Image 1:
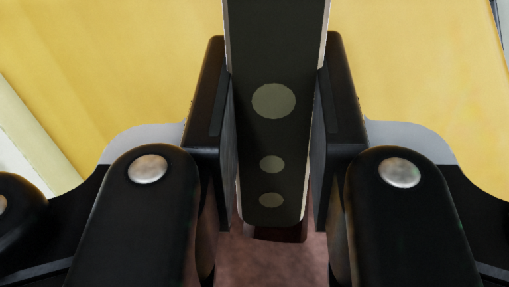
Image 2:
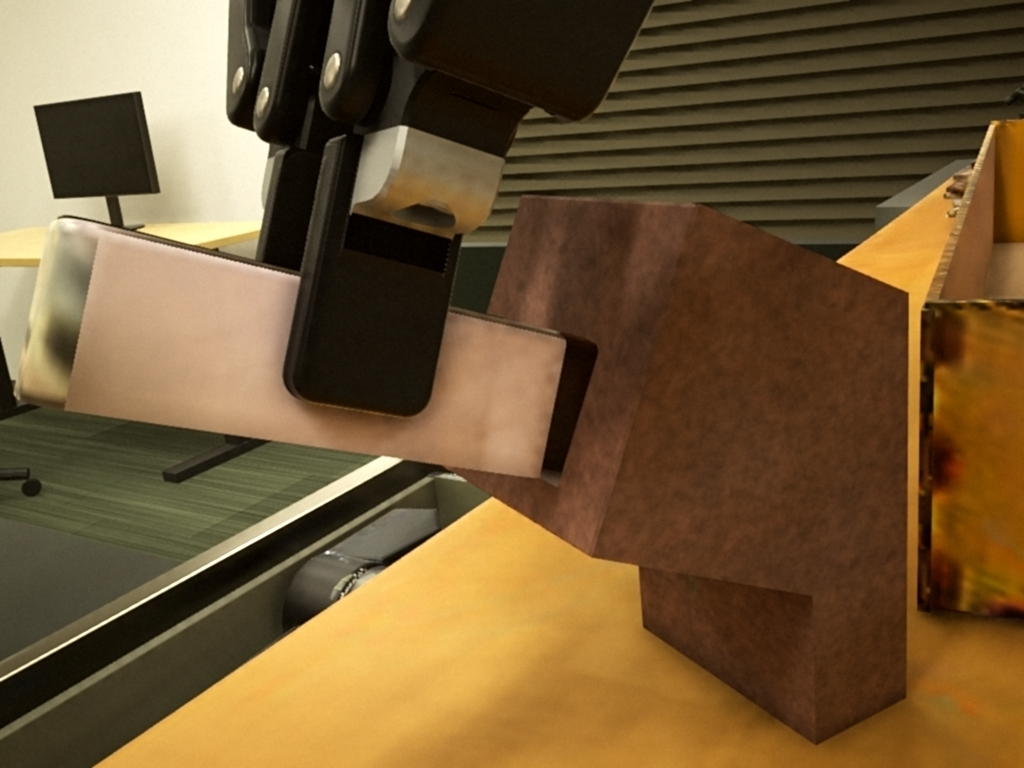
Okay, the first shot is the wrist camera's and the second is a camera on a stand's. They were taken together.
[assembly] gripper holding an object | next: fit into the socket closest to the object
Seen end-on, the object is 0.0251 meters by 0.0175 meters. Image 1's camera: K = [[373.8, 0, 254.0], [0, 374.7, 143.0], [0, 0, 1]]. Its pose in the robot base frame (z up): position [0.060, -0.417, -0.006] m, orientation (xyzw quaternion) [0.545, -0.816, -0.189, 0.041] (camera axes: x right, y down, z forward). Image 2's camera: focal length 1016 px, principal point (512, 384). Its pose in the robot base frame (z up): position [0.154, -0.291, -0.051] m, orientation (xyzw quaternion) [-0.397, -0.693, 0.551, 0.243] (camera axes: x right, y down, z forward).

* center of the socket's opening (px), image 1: (277, 202)
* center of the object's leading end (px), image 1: (271, 192)
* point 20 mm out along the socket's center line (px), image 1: (280, 159)
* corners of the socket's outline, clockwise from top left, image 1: (253, 166), (310, 172), (306, 245), (241, 237)
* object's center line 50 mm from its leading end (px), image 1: (274, 35)
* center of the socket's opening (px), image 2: (552, 404)
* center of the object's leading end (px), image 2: (537, 402)
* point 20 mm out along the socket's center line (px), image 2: (455, 378)
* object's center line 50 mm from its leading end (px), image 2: (259, 348)
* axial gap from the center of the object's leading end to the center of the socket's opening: 0.0044 m
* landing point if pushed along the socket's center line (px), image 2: (558, 407)
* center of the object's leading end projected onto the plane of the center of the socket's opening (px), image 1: (270, 201)
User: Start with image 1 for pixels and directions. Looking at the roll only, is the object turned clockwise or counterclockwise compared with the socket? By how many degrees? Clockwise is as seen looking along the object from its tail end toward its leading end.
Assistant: counterclockwise, 5°
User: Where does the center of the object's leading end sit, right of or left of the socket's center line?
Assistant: left
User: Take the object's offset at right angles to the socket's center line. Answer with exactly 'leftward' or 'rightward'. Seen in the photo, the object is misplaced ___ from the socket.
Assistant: leftward
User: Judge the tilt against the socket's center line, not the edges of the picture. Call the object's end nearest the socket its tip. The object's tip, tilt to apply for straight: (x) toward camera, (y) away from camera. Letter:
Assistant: y
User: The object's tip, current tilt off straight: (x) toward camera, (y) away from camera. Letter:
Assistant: x
